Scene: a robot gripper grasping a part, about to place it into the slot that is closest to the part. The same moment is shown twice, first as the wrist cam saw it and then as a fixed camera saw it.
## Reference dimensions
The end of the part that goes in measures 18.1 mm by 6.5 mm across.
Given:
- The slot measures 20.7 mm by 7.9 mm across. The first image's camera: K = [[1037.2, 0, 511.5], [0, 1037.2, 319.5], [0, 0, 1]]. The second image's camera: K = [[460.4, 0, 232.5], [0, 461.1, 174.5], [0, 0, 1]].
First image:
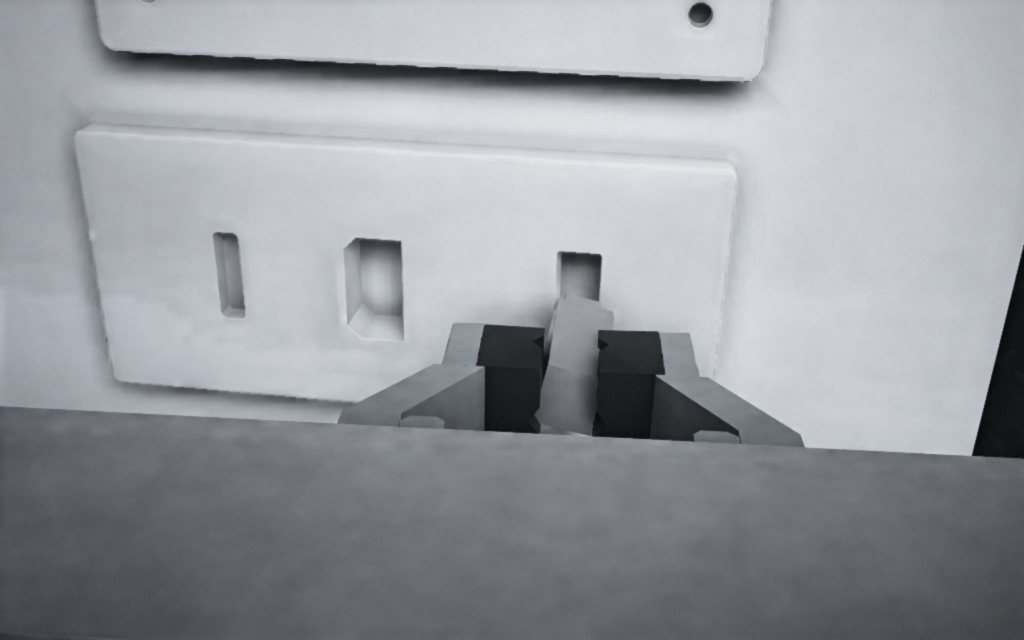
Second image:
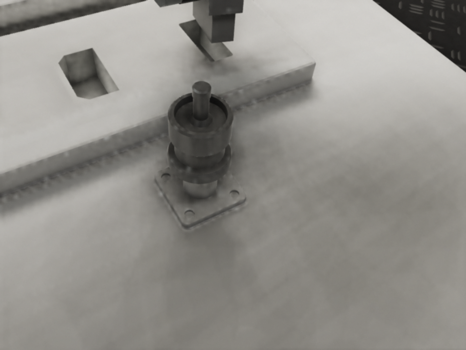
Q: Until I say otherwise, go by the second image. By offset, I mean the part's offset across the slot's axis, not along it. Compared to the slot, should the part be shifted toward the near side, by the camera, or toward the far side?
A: Toward the far side, 4 mm.
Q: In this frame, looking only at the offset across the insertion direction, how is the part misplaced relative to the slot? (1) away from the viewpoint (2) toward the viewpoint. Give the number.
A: 2
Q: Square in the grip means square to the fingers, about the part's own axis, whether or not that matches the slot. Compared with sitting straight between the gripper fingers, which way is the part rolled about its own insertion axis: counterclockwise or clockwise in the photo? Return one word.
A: clockwise
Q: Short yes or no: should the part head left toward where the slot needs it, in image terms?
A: Yes
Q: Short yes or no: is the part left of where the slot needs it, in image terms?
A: No
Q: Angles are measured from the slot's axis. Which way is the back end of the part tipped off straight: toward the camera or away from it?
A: The back end is tipped away from the camera.
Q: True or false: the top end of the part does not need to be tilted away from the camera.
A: True
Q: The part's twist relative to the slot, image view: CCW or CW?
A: CW
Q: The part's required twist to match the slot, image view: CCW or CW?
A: CCW
